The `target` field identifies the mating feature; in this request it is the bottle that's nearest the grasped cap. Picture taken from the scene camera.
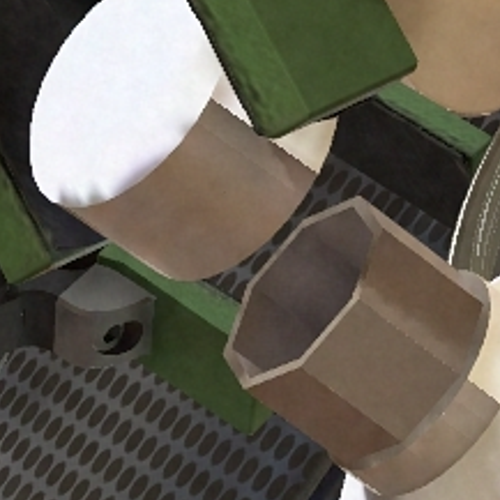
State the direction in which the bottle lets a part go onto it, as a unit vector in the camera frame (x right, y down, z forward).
[0.70, 0.56, 0.45]
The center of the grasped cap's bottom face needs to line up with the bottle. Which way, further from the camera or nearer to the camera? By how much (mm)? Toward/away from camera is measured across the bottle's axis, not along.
Nearer, 3.9 mm
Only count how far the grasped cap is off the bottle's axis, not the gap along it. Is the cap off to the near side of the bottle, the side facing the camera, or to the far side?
far
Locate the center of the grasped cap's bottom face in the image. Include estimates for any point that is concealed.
[238, 159]
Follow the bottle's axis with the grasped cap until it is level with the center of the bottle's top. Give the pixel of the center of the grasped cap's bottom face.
[330, 229]
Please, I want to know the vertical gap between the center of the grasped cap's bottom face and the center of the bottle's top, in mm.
15.2 mm
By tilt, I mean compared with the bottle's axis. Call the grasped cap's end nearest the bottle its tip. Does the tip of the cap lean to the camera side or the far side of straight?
It leans to the far side, by 9°.
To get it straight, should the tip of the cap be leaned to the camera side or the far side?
Lean it 9° to the camera side.
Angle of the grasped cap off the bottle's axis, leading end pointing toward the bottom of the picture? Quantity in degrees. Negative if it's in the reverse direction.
-2
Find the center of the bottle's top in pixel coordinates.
[300, 291]
